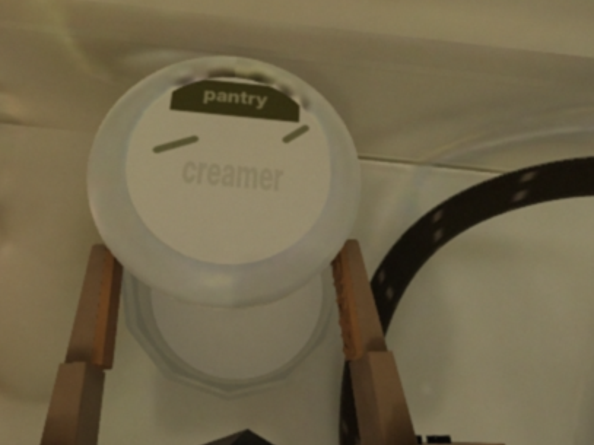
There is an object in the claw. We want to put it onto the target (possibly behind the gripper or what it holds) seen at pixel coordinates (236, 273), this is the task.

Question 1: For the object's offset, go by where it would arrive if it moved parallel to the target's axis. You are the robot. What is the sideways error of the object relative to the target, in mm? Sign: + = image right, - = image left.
-5.7 mm
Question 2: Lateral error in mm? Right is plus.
-5.7 mm
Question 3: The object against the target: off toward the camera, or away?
away
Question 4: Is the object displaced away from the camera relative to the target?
Yes
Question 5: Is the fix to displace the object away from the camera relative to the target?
No
